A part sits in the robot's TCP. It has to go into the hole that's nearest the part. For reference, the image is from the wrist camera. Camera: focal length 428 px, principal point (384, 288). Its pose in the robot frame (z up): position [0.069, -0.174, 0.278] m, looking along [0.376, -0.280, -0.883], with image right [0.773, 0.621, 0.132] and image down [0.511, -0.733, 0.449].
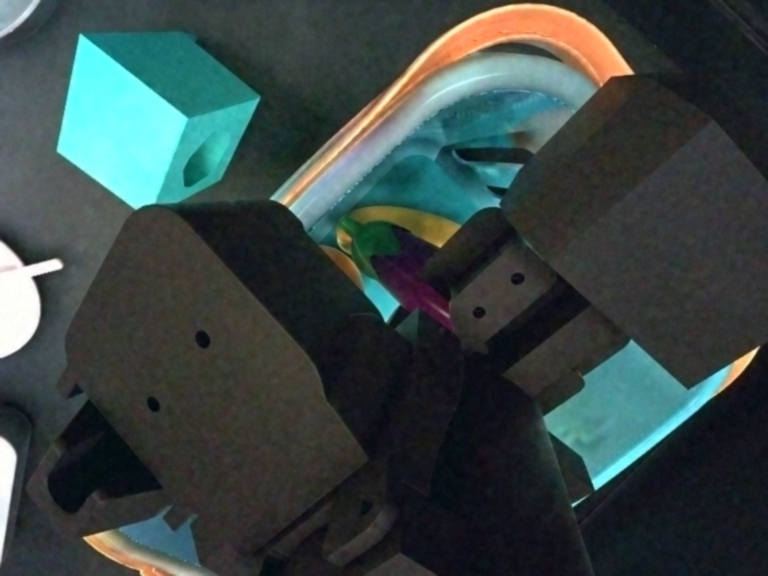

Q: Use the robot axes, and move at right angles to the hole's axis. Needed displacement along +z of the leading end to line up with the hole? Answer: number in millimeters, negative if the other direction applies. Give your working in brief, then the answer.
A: Move down in the image ≈ 14.9 mm, along [-0.07, -0.97, 0.25]
Move farther from the camera ≈ -1.0 mm, along [0.25, -0.26, -0.93]
z: 14.9 × 0.25 + -1.0 × -0.93 = 4.7 mm
Final answer: 4.7
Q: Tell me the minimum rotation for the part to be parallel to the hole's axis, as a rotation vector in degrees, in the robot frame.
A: [1, 0, -3]
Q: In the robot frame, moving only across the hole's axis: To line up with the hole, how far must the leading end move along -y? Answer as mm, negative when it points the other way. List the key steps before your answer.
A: Move down in the image ≈ 14.9 mm, along [-0.07, -0.97, 0.25]
Move farther from the camera ≈ -1.0 mm, along [0.25, -0.26, -0.93]
y: 14.9 × -0.97 + -1.0 × -0.26 = -14.2 mm
Final answer: 14.2
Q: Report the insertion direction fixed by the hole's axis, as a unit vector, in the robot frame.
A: [-0.97, 0.00, -0.26]
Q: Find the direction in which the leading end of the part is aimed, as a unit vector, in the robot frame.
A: [-0.96, -0.05, -0.26]
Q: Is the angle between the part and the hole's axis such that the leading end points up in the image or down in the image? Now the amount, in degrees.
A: down, 3 deg
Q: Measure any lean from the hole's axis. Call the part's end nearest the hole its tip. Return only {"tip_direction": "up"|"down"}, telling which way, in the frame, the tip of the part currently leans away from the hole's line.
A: {"tip_direction": "down"}
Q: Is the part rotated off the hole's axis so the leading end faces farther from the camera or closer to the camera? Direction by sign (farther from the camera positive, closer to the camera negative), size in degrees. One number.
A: 1
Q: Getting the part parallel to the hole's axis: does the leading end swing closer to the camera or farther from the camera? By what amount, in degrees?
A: closer, 1 deg
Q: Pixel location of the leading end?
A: (341, 220)
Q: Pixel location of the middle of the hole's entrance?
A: (206, 158)
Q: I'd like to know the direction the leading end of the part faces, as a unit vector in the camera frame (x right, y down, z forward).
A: [-0.81, -0.57, -0.12]
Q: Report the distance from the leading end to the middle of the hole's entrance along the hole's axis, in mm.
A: 59.8 mm
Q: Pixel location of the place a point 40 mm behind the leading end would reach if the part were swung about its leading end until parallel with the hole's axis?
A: (411, 275)
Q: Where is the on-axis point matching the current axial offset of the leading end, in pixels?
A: (320, 246)
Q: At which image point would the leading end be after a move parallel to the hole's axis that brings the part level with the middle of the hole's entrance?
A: (229, 131)
